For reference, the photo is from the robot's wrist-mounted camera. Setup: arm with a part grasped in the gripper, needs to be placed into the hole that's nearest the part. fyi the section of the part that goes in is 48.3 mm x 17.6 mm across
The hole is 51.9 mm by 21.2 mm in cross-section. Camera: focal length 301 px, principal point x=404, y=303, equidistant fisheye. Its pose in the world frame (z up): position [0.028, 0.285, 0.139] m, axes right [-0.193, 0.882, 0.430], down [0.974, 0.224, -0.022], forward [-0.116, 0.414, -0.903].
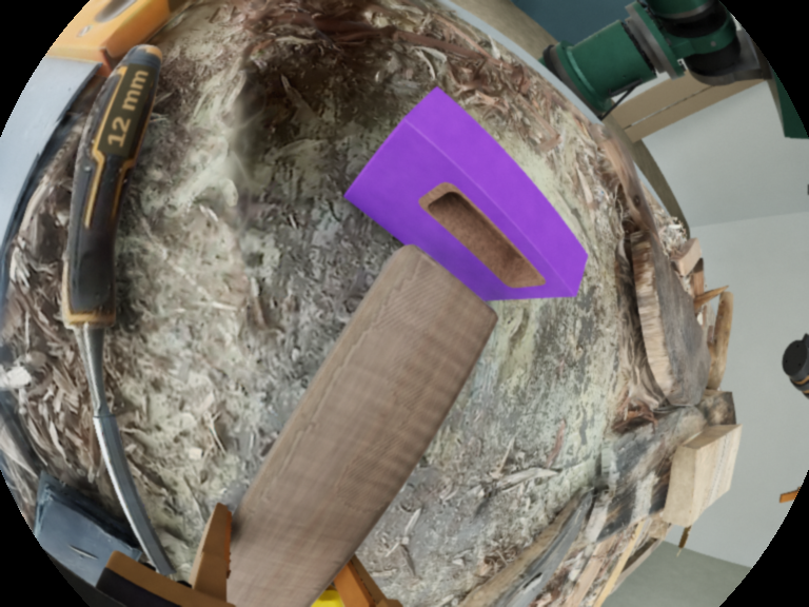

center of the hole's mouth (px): x=484, y=242
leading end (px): x=450, y=282
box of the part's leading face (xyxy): [396, 239, 502, 315]
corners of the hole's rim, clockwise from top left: x=423, y=206, x=454, y=188, x=541, y=279, x=506, y=283
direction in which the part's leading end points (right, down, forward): [0.51, -0.82, 0.25]
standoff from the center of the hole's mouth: 0.019 m
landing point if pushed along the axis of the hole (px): x=470, y=244
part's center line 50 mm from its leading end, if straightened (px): x=384, y=397
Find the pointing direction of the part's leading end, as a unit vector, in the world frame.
[-0.93, 0.37, 0.01]
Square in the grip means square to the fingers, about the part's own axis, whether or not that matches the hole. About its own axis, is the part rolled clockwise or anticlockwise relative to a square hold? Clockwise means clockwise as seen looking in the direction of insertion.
anticlockwise
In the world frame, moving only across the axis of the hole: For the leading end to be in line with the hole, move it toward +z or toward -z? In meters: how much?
+z, 0.008 m
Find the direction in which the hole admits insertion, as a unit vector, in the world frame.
[-0.93, 0.36, 0.00]
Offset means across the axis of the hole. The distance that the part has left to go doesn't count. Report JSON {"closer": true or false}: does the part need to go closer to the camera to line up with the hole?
{"closer": true}
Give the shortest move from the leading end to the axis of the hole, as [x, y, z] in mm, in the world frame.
[0.4, 1.0, 7.9]
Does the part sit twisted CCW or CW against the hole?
It sits twisted 2° CCW.
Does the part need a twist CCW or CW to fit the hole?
It needs a 2° twist CW.
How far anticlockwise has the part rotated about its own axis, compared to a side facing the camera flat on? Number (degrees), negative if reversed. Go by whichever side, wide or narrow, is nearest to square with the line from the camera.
-24
